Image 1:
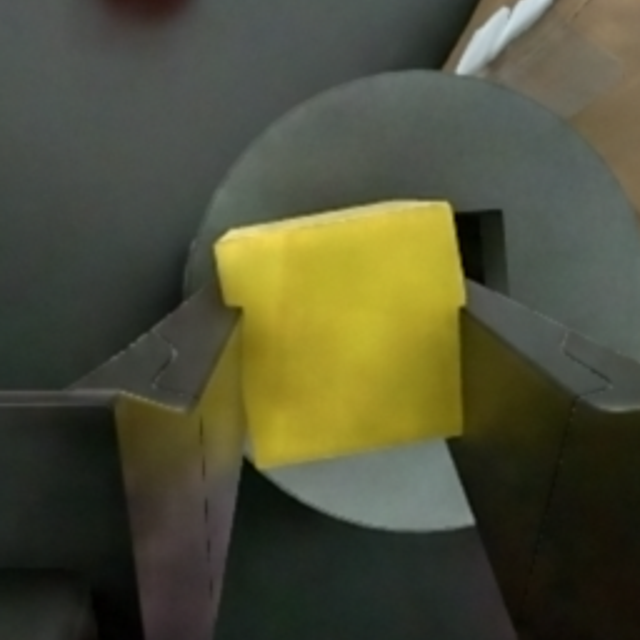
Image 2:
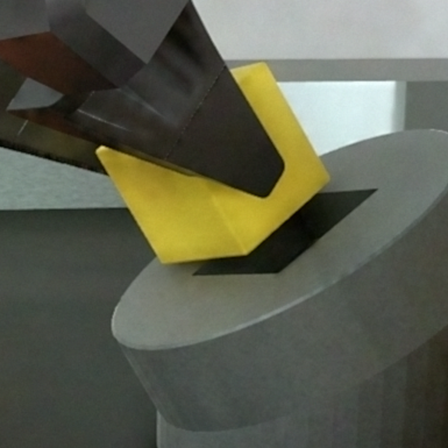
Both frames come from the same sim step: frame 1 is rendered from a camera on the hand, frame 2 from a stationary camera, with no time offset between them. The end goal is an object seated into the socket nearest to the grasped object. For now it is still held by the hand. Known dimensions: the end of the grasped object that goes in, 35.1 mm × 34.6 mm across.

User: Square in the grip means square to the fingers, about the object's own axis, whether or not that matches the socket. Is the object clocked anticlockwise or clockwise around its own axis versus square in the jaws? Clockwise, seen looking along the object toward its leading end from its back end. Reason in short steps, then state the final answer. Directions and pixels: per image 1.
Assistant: Across its leading end, its midline runs from (243, 312) to (411, 282)
Square in the fingers, that would run from (241, 297) to (412, 297)
So it's rolled about 10° anticlockwise
Answer: Anticlockwise
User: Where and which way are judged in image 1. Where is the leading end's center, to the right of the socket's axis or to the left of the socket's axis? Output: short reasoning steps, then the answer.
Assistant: Leading end at (327, 297), socket at (419, 305)
Gap along the axis ≈ 1.0 mm
Pushed straight in, it lands at (326, 296)
Its miss has a component of 93.2 px to the left
Scale that way ≈ 4.83 px/mm
Offset = 93.2 / 4.83 = 19.3 mm
Answer: Left
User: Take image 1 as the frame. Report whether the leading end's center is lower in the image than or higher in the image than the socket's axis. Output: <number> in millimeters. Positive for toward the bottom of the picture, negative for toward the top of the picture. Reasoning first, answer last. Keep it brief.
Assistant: Leading end at (327, 297), socket at (419, 305)
Gap along the axis ≈ 1.0 mm
Pushed straight in, it lands at (326, 296)
Its miss has a component of 8.1 px toward the top of the picture
Scale that way ≈ 4.79 px/mm
Offset = 8.1 / 4.79 = 1.7 mm
Answer: -1.7
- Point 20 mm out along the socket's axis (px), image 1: (449, 324)
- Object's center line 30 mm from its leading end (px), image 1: (345, 331)
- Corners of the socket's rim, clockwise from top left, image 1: (321, 225), (502, 207), (516, 383), (337, 400)
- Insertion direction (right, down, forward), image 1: [0.00, -0.04, 1.00]
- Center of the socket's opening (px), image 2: (283, 232)
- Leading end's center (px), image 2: (247, 223)
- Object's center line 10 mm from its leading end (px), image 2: (227, 191)
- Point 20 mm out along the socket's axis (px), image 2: (245, 163)
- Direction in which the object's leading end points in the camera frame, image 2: [0.49, 0.83, 0.27]
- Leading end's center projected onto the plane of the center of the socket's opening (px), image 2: (248, 227)
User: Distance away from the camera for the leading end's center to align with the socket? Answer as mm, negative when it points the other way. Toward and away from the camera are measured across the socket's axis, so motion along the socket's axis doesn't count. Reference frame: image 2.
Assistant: -18.1
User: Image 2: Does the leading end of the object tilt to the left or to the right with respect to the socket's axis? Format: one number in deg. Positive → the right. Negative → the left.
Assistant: 1
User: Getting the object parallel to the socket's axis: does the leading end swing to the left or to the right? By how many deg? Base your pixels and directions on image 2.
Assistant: Left, 1°
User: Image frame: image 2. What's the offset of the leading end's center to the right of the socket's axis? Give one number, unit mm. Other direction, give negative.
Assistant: -6.9
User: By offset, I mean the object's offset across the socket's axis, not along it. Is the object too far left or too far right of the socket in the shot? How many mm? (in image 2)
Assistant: Left, 6.9 mm
